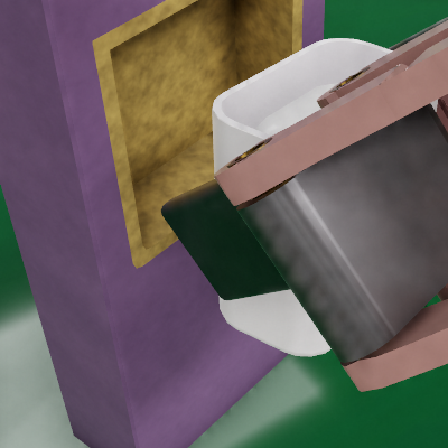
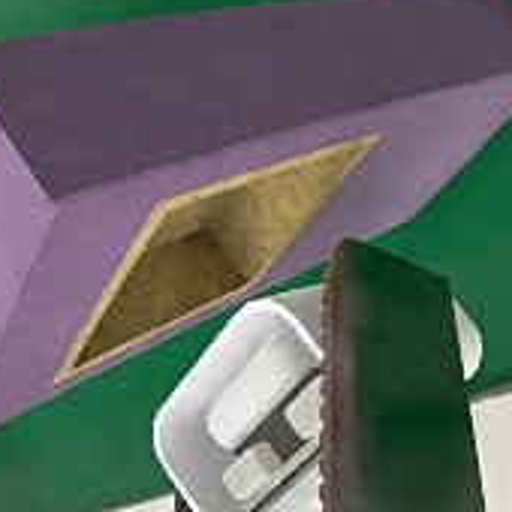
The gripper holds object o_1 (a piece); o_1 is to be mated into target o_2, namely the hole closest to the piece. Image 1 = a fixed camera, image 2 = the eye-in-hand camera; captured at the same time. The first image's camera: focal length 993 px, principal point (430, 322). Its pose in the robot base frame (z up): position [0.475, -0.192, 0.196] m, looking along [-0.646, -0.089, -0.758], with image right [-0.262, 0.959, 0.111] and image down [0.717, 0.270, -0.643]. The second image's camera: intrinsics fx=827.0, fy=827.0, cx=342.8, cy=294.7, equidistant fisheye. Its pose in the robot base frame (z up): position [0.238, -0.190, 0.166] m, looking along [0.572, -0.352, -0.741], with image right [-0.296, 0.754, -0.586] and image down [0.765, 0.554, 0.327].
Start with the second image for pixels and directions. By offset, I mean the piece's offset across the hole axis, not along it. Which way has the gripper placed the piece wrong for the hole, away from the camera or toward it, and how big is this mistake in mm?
Away from the camera, 7 mm.

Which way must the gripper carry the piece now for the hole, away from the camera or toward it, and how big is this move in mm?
Toward the camera, 7 mm.

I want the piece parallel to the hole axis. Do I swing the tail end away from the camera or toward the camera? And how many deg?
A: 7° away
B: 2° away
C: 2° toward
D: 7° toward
A

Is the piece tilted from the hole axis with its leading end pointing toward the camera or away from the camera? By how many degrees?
away, 7°

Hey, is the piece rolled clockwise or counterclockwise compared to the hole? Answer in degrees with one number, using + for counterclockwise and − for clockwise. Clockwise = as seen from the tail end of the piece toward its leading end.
-9

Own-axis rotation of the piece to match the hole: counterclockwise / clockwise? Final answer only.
counterclockwise
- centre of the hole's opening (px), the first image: (216, 103)
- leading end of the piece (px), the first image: (268, 172)
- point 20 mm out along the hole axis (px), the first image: (292, 147)
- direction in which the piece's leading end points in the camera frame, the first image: [-0.87, -0.39, 0.31]
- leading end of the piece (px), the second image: (280, 335)
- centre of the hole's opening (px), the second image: (216, 255)
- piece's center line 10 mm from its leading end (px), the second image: (312, 378)
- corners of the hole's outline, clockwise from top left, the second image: (166, 210), (367, 142), (248, 284), (69, 371)
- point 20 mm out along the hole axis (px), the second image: (282, 343)
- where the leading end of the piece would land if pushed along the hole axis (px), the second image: (224, 262)
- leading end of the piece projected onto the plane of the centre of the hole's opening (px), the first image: (201, 133)

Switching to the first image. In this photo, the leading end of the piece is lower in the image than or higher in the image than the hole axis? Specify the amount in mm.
lower, 7 mm

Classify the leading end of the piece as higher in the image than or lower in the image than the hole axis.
lower
